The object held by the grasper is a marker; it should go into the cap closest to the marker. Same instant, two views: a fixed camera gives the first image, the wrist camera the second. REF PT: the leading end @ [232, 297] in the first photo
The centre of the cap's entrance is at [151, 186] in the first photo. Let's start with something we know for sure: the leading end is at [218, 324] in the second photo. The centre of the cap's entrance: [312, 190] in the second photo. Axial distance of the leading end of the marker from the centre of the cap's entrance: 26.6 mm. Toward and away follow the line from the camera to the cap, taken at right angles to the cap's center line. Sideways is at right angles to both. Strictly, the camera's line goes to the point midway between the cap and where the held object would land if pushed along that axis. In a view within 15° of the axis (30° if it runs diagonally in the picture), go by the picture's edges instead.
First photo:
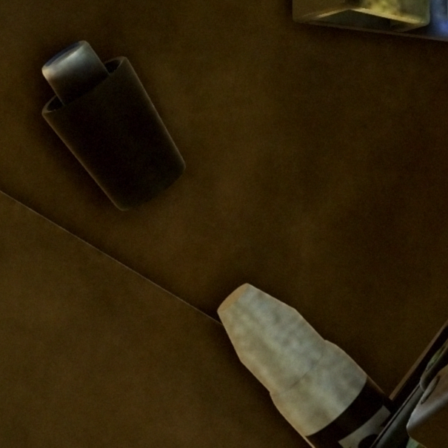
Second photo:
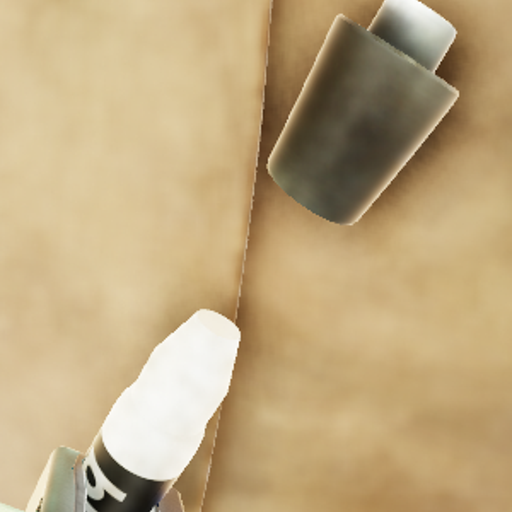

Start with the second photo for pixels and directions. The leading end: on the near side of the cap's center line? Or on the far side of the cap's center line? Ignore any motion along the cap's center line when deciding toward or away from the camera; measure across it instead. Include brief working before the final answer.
The second photo: leading end at [218, 324], cap at [312, 190]
The first photo: leading end at [232, 297], cap at [151, 186]
Let g be the gap along the axis, d the offset away from the second photo's camera, and s the offset to the right in the second photo
s ≈ -0.3 mm
In the second photo it looks 26.0 mm out along the axis: 0.96 g - 0.29 d = 26.0
In the first photo it looks 0.9 mm across the axis (right is positive): -0.61 d + 0.8 s = 0.9
Solving: g = 26.5 mm, d = -1.9 mm
=> Near side

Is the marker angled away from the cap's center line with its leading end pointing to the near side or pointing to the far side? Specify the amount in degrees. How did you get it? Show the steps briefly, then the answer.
Leading end at [218, 324]
30 mm back along its center line: [141, 450]
If it were straight, that would be at [142, 429]
The difference has a component of 19.7 px to the near side
At about 3.82 px/mm, that's 19.7 / 3.82 = 5.2 mm
Its back end leans asin(5.2 / 30) = 10° that way, so its leading end points to the far side
=> Far side, 10°
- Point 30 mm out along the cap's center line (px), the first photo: [236, 312]
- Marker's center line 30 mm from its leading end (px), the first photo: [338, 409]
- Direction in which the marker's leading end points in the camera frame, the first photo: [-0.68, -0.72, -0.12]
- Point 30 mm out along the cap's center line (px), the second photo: [214, 334]
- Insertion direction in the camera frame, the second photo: [0.38, -0.72, -0.58]
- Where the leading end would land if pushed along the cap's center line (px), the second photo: [308, 192]
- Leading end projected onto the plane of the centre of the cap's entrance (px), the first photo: [156, 185]

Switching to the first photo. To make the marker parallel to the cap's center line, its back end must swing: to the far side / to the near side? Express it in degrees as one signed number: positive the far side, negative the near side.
5

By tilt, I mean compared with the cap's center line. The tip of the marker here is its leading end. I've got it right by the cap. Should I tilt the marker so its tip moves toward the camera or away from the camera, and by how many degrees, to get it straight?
Tip toward the camera, 5°
